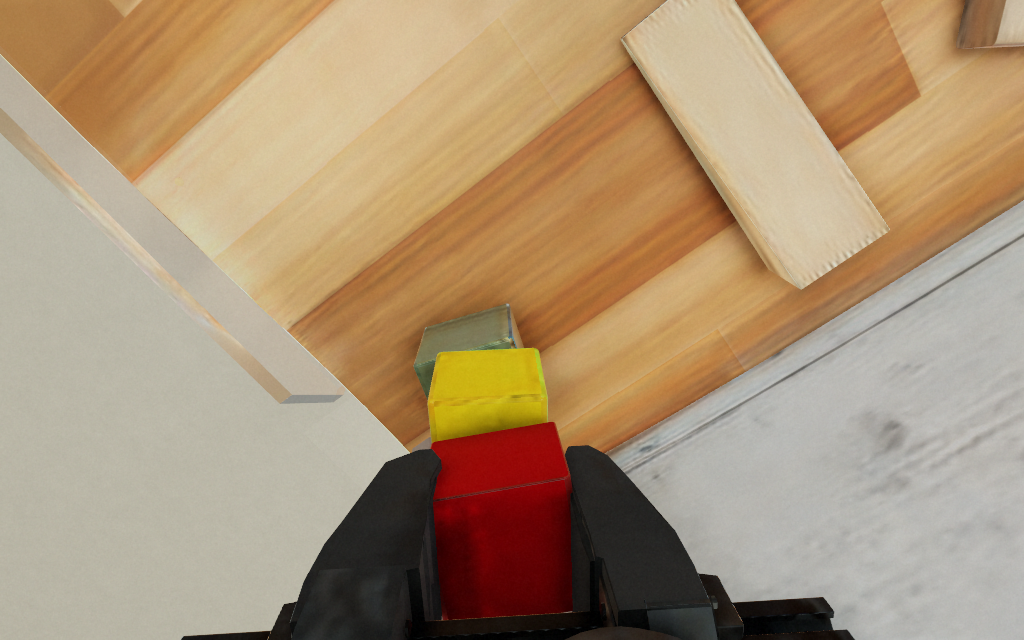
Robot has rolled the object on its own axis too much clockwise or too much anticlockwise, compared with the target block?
anticlockwise

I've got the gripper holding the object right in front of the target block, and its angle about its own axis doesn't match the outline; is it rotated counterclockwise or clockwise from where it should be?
It's rotated 7° counterclockwise from where it should be.

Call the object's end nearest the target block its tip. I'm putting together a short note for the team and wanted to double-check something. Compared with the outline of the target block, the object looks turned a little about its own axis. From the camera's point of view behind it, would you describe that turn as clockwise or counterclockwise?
Counterclockwise

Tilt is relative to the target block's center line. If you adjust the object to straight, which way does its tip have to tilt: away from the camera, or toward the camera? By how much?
Toward the camera, 11 degrees

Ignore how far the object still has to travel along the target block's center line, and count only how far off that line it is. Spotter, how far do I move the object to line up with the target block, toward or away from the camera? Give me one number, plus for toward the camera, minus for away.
+5.4 mm

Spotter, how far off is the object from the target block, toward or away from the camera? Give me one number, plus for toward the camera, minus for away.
-5.4 mm

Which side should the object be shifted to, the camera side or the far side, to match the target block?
The camera side, 5.4 mm.

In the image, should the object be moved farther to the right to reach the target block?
No

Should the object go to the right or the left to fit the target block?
It should go to the left.

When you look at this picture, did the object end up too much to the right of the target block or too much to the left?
right
